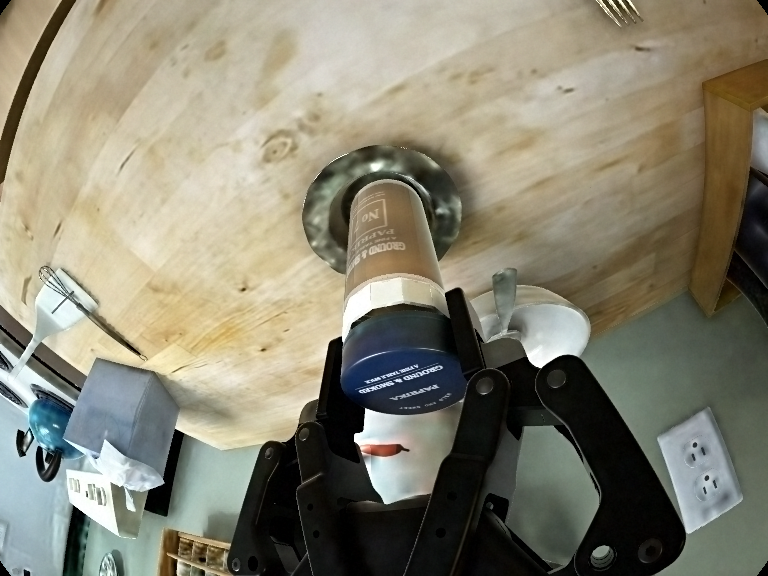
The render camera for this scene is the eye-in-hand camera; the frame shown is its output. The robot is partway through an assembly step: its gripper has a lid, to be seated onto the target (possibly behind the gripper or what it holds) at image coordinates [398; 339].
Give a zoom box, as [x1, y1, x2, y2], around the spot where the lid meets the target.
[290, 260, 500, 470]
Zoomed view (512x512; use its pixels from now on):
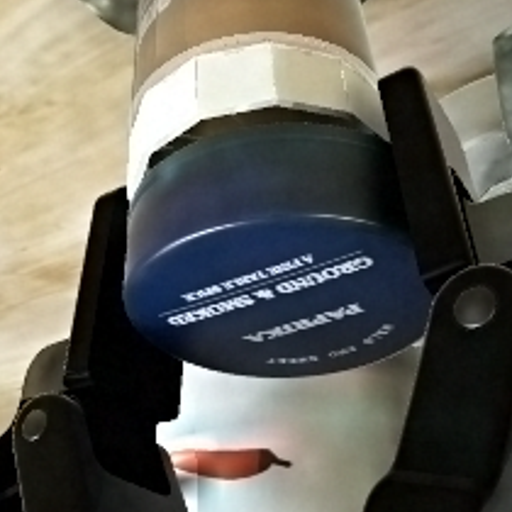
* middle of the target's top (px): x=265, y=194
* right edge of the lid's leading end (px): x=442, y=217
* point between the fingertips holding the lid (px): x=272, y=152
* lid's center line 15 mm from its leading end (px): x=289, y=307
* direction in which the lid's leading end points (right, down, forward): [0.02, -0.69, 0.73]
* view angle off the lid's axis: 55°

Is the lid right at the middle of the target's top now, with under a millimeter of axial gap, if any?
no
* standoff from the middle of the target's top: 5.9 mm
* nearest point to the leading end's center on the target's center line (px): x=268, y=223
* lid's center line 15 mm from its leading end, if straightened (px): x=295, y=307
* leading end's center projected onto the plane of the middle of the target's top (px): x=283, y=200

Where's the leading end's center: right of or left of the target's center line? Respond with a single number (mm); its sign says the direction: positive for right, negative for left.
2.9

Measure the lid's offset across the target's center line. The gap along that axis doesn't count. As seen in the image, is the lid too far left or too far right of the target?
Too far right

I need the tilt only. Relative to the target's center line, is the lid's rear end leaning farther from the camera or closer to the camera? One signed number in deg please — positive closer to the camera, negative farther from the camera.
0

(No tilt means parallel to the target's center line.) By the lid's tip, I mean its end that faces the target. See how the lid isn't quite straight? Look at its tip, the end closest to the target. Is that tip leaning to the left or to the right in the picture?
Right

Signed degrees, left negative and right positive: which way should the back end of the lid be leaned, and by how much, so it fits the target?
+3°

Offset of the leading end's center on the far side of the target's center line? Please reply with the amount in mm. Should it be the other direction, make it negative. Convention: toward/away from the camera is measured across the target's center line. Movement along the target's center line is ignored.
2.0

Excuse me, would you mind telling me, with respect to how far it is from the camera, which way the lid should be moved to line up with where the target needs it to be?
Nearer the camera
